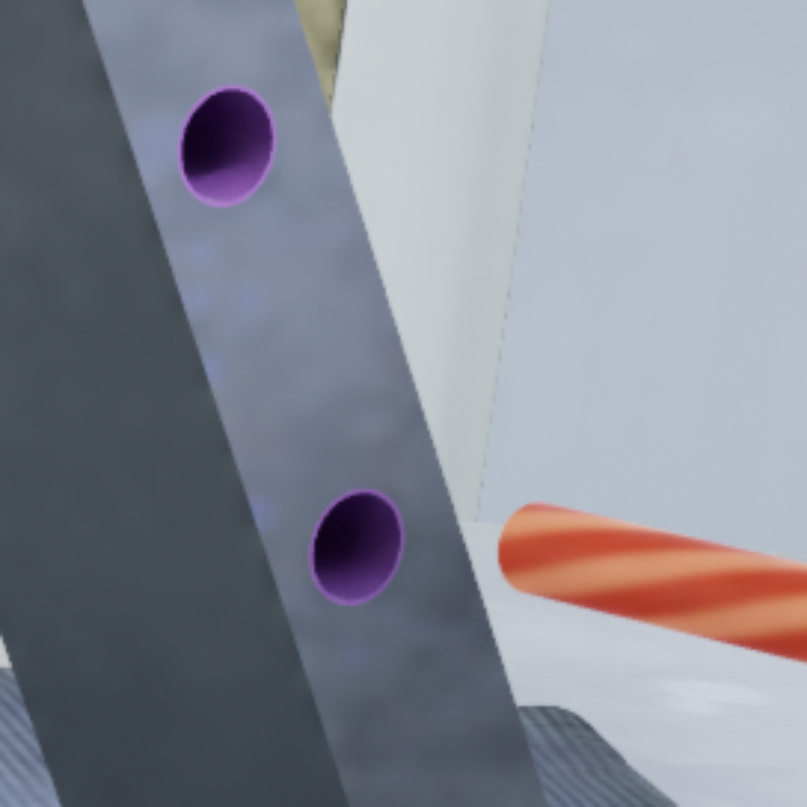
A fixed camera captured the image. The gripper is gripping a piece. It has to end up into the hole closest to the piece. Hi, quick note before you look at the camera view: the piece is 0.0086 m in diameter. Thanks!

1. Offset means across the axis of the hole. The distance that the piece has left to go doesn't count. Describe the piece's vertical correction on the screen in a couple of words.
Move it down

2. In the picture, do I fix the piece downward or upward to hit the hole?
Fix it downward in the picture.

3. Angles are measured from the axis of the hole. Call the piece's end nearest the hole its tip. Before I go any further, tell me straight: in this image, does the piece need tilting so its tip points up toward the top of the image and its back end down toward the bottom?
Yes
